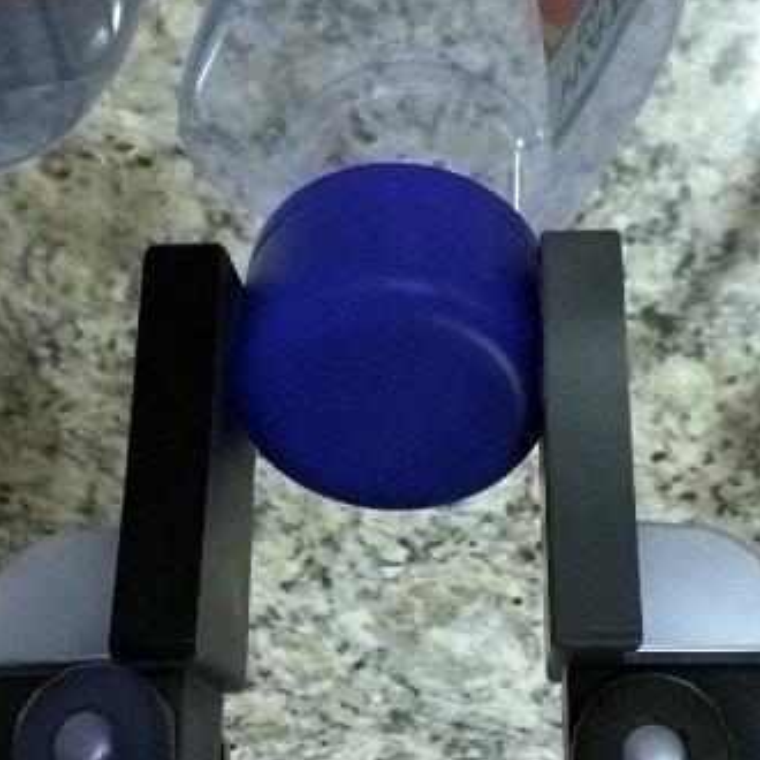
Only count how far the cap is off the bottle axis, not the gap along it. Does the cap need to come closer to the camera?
No.
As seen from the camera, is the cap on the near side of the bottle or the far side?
near
